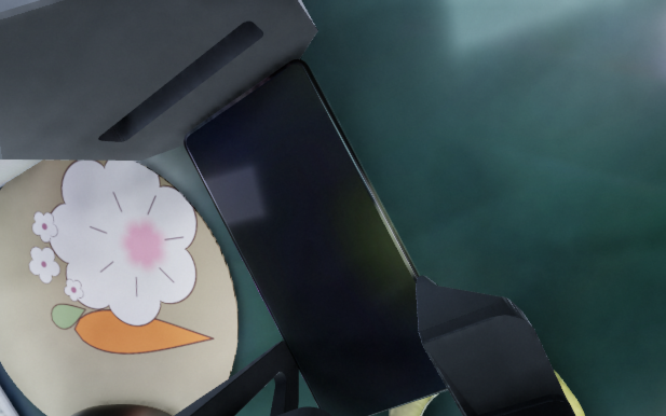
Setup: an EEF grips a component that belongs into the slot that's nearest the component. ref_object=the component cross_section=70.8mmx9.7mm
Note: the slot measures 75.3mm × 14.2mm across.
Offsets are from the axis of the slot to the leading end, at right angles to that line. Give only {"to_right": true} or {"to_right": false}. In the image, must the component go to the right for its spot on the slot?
{"to_right": false}

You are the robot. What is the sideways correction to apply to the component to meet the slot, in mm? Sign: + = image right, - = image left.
-20.0 mm

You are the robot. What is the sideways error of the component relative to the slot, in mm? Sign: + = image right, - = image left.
+20.0 mm

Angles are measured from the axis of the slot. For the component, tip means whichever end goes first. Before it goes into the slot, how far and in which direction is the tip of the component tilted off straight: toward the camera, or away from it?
2° away from the camera

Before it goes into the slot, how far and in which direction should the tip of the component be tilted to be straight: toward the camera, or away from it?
2° toward the camera

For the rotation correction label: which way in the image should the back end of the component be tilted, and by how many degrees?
Right, 2°

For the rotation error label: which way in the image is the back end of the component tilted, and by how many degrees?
Left, 2°

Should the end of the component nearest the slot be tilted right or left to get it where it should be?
left

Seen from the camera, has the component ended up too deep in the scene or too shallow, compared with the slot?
Too deep

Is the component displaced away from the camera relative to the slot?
Yes

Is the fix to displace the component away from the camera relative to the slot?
No
